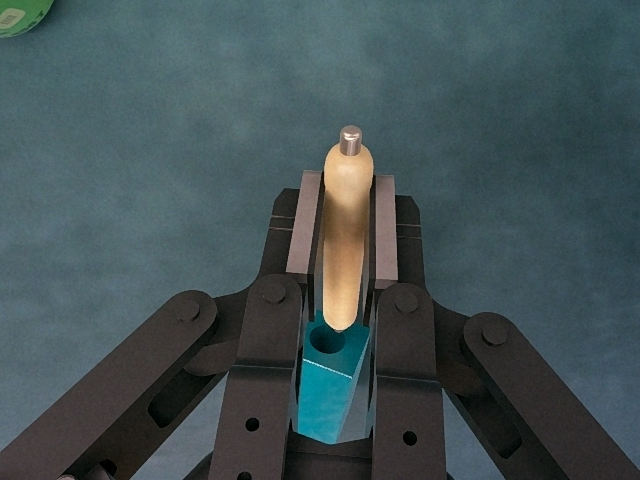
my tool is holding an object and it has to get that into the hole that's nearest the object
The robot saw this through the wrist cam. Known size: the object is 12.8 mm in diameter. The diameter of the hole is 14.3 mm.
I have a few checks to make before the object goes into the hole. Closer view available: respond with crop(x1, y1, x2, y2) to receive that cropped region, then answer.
crop(230, 240, 410, 420)
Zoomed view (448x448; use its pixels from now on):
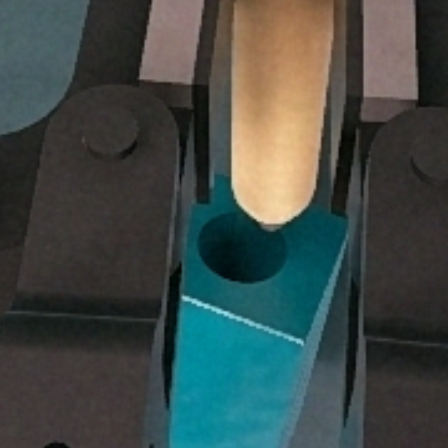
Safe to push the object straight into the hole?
No. Swing the object's rear end 4 deg right and 14 deg to the far side, pivoting on its leading end. Move the object 3.6 mm left and 4.6 mm to the near side. Then slide it straight in.
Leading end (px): [270, 222]
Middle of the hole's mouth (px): [242, 246]
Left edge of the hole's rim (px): [197, 236]
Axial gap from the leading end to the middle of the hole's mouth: 1.9 mm
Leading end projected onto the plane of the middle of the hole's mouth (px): [269, 230]
